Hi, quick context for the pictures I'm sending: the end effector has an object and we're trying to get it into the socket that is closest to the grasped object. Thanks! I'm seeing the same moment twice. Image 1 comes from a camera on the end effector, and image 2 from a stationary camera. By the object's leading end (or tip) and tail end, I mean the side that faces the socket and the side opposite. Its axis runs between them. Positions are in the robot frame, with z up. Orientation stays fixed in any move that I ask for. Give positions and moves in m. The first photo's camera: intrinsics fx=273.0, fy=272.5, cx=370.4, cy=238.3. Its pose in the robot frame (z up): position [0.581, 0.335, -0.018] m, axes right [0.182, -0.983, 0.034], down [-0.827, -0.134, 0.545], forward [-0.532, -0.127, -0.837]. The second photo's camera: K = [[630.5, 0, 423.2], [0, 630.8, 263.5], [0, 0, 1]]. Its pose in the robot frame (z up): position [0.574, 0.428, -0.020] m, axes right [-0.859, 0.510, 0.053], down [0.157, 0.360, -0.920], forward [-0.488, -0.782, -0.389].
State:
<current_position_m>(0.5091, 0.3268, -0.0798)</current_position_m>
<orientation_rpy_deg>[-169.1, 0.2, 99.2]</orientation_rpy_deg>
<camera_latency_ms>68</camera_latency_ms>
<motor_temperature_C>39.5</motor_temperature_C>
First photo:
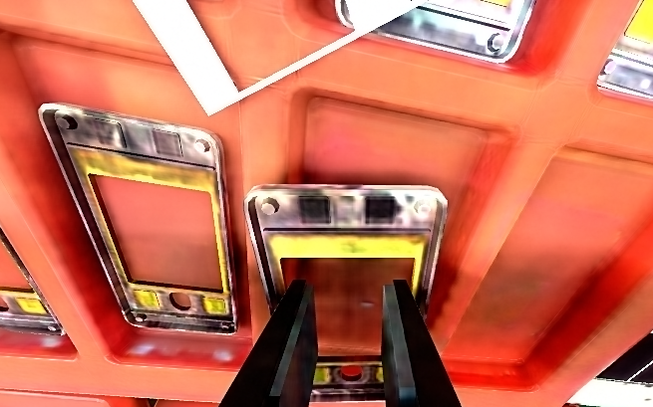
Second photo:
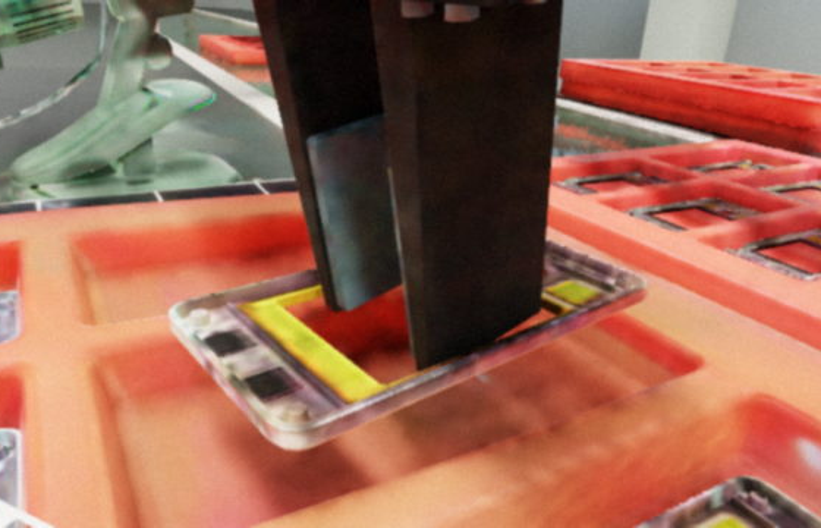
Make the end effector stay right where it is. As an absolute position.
(0.5091, 0.3268, -0.0798)
